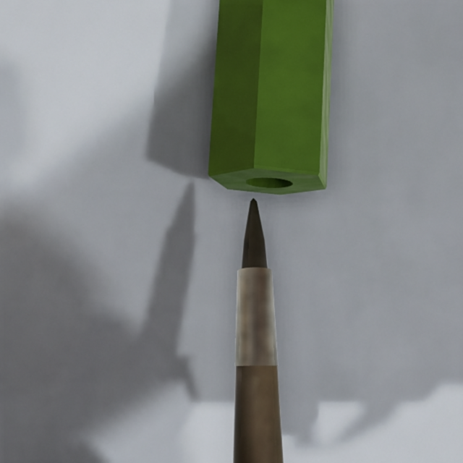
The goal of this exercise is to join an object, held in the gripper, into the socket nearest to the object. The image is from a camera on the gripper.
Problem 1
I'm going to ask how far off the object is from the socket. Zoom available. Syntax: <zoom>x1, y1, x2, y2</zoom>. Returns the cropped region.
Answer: <zoom>140, 160, 320, 340</zoom>
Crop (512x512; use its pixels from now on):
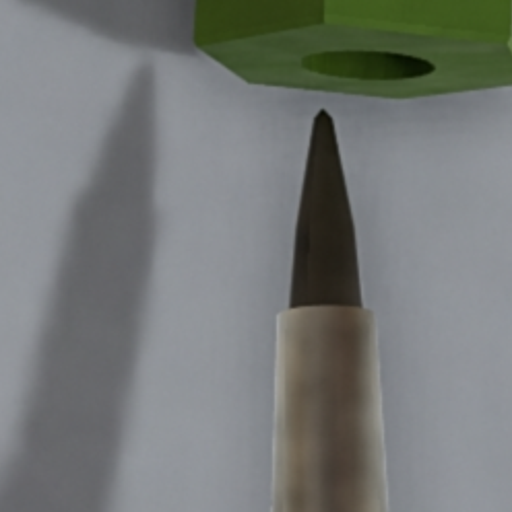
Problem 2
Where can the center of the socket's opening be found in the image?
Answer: (366, 65)
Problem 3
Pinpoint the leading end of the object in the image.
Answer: (322, 107)
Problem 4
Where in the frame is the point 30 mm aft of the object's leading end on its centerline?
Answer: (329, 490)
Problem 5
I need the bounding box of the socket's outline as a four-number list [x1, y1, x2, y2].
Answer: [299, 50, 435, 79]
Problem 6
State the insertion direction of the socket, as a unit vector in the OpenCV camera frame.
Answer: [0.06, -0.99, 0.11]
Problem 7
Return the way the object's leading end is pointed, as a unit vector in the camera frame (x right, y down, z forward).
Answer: [-0.01, -0.96, 0.27]
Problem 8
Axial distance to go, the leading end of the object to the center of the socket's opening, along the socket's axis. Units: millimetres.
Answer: 3 mm
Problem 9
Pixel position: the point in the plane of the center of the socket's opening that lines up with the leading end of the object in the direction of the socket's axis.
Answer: (324, 73)
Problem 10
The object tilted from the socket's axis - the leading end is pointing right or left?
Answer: Left
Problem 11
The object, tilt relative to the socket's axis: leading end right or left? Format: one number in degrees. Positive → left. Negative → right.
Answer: 4.1
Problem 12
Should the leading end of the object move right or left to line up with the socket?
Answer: Right
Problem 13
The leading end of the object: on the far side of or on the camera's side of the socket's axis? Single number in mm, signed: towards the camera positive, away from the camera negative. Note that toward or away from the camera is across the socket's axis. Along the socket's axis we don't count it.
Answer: -4
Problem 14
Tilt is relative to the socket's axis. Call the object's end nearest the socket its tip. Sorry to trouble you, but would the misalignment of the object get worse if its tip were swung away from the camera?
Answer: Yes
